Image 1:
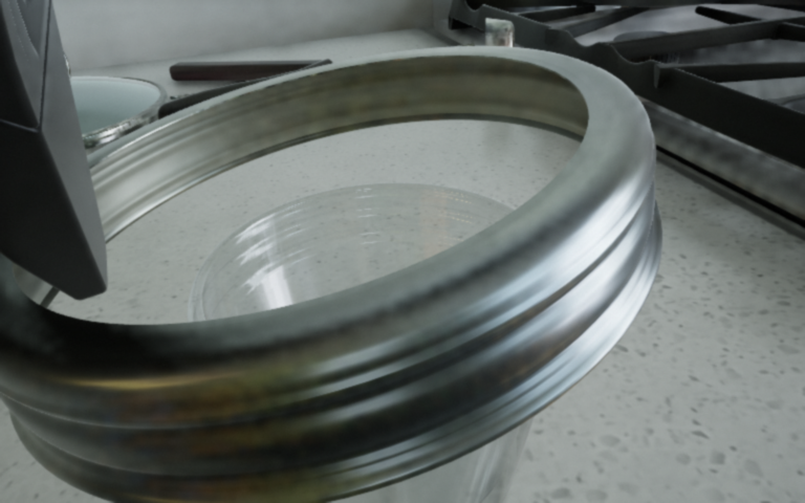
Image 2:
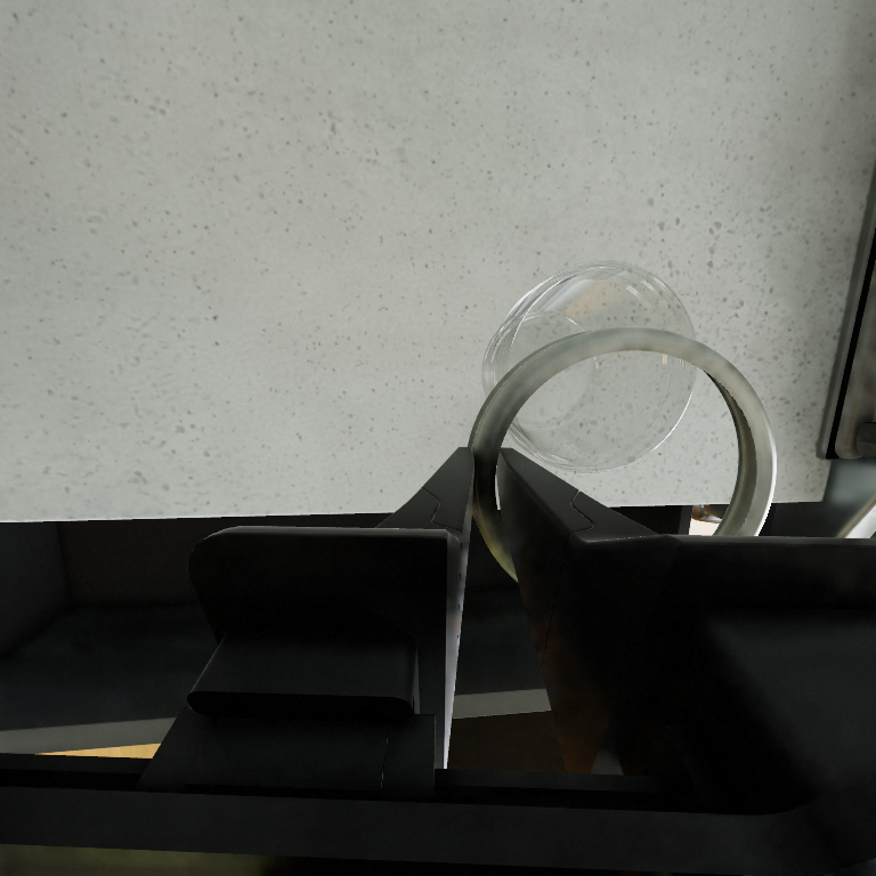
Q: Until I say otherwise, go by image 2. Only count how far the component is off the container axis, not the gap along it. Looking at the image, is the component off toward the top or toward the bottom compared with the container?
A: It's off toward the bottom of the image.

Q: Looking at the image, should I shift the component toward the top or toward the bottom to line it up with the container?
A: Shift it toward the top of the image.

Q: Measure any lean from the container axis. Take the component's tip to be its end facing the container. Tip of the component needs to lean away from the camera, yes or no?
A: No

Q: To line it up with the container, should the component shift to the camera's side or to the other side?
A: the other side

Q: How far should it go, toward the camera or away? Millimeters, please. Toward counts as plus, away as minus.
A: -7.5 mm

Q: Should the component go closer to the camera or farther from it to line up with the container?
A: Farther
